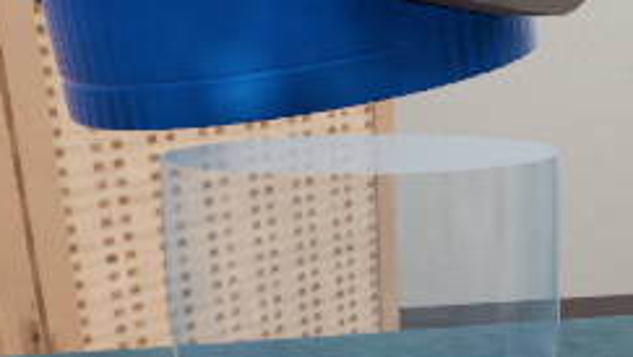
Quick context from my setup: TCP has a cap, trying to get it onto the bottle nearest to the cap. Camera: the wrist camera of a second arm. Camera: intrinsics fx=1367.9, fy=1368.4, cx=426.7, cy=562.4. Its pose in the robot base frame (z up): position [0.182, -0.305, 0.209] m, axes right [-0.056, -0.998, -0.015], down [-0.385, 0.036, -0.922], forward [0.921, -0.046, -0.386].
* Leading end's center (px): (304, 76)
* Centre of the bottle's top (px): (360, 149)
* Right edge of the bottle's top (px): (559, 145)
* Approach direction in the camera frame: [0.02, 0.92, 0.39]
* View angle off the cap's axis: 82°
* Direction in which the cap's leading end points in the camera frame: [0.14, 0.87, 0.46]
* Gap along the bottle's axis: 6 mm
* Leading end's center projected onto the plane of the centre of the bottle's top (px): (307, 144)
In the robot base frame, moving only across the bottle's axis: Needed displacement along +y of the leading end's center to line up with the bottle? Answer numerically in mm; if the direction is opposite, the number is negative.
-5
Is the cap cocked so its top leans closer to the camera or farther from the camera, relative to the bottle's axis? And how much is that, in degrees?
5° closer
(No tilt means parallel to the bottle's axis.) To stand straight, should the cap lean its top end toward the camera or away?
away
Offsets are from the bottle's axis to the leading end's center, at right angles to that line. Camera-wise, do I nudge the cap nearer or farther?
nearer
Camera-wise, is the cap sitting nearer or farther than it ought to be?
farther
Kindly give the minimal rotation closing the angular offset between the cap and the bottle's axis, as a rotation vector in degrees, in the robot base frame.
[7, 5, 0]
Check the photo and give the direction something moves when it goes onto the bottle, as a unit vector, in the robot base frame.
[0.00, 0.00, -1.00]
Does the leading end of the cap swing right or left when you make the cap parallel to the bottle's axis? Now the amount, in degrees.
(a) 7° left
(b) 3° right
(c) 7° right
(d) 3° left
a
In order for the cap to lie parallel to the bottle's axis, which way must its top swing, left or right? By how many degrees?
7° right
